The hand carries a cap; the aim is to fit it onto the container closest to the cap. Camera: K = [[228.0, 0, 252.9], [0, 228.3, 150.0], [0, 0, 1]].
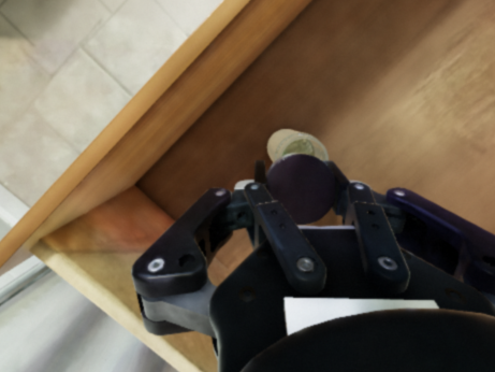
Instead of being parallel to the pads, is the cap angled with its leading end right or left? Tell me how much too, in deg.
0 degrees
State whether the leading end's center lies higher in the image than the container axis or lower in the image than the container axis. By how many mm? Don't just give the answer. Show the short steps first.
Leading end at [297, 185], container at [303, 161]
Gap along the axis ≈ 24.4 mm
Pushed straight on, it lands at [290, 176]
Its miss has a component of 15.4 px down in the image
Scale that way ≈ 1.29 px/mm
Offset = 15.4 / 1.29 = 11.9 mm
Final answer: 11.9 mm lower
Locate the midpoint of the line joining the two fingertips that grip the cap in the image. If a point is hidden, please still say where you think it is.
[292, 171]
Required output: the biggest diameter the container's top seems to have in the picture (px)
51
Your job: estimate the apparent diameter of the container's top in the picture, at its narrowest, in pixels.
48
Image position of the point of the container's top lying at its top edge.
[304, 135]
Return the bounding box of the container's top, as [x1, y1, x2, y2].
[278, 135, 328, 185]
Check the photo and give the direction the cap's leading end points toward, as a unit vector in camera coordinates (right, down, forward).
[0.01, -0.05, 1.00]
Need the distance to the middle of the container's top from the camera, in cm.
17.8 cm
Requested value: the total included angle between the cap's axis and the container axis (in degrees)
5
